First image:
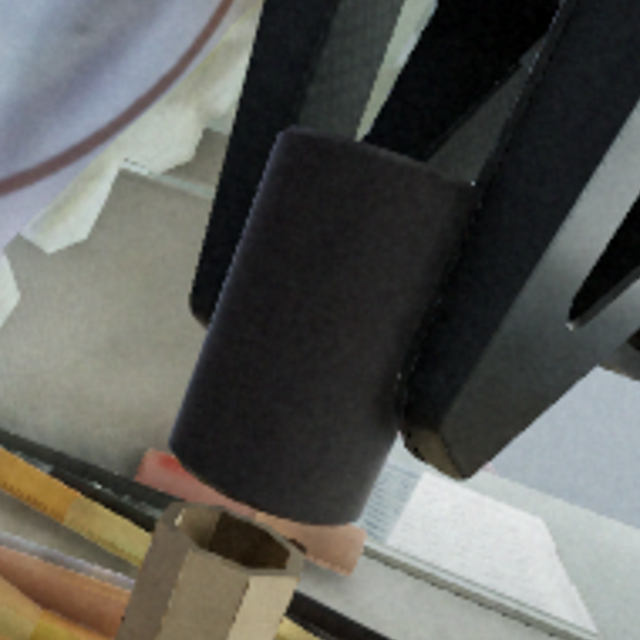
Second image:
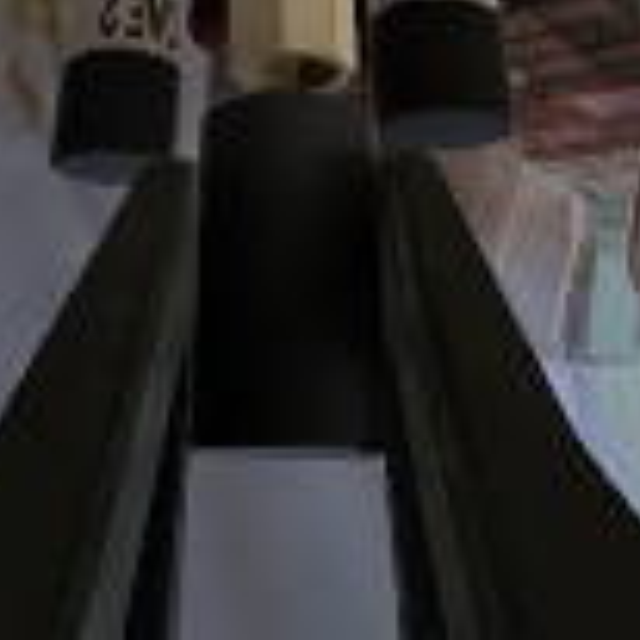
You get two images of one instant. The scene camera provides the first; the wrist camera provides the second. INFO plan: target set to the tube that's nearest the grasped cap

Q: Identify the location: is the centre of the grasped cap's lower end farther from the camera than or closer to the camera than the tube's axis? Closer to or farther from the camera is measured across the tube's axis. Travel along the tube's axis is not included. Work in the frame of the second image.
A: closer

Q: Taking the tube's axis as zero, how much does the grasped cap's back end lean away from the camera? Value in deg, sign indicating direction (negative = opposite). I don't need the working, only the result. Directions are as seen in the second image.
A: -1

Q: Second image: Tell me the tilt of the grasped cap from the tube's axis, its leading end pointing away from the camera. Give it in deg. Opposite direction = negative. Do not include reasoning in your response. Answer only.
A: 1
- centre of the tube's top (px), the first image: [234, 537]
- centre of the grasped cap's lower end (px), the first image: [262, 481]
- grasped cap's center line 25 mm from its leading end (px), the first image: [369, 211]
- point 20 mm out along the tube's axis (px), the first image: [316, 329]
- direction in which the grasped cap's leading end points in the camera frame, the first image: [-0.33, 0.91, 0.27]
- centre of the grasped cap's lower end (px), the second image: [288, 117]
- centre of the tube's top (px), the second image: [292, 73]
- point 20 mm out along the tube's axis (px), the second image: [295, 275]
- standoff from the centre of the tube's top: 5.4 mm
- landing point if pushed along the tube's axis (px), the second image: [287, 67]
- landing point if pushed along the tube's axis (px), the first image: [241, 533]

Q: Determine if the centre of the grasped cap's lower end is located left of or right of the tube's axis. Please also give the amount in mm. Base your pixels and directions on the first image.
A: right, 0.5 mm
